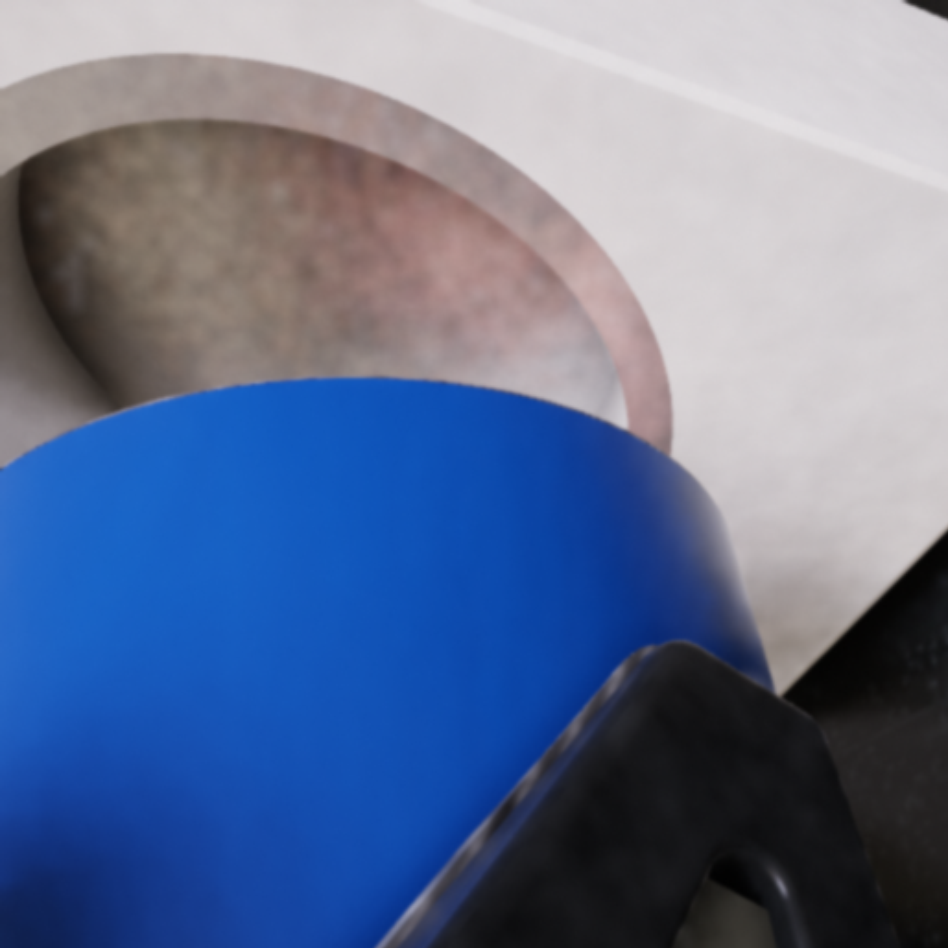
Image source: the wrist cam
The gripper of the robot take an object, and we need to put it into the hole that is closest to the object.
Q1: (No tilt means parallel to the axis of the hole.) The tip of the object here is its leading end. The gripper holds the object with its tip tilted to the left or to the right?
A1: The tip is tilted to the left.

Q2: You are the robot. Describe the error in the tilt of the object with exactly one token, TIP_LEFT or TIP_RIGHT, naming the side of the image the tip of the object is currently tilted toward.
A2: TIP_LEFT

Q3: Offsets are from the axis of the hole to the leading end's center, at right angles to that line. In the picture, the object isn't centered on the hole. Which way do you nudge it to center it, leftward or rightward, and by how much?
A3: Leftward, 12.2 mm

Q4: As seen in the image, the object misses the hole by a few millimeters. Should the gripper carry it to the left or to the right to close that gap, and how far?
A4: To the left, 12.2 mm

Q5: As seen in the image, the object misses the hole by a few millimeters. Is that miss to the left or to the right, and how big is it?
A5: To the right, 12.2 mm

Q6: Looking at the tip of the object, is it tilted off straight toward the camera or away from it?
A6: Toward

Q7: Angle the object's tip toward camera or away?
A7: away
